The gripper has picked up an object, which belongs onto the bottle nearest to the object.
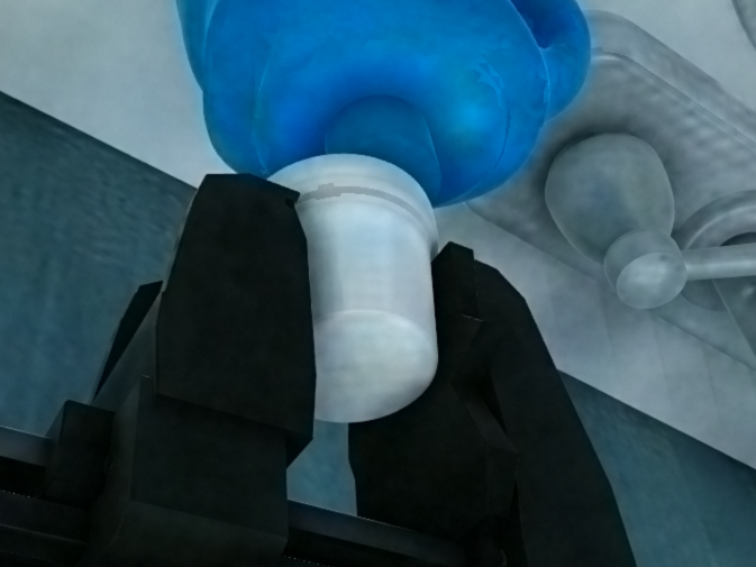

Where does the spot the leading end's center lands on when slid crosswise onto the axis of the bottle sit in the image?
x=396, y=237
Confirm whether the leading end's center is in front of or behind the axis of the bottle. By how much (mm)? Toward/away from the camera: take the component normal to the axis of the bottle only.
In front, 2.7 mm
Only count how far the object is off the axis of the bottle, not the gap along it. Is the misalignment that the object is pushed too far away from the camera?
No
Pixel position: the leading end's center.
x=335, y=229
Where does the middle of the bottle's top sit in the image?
x=386, y=186
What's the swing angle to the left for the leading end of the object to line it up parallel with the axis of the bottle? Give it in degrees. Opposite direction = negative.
-0.3
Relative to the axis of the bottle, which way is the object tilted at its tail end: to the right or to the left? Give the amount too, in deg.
Right, 0.3 degrees
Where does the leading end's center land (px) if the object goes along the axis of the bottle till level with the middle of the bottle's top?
x=330, y=177
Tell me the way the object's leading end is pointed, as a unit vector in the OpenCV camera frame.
[-0.08, -0.69, 0.72]
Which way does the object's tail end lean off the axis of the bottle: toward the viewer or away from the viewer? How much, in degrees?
Away, 7.1 degrees
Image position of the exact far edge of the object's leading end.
x=347, y=296
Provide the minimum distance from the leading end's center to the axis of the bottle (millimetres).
7.9 mm
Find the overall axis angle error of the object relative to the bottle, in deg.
7.2 degrees
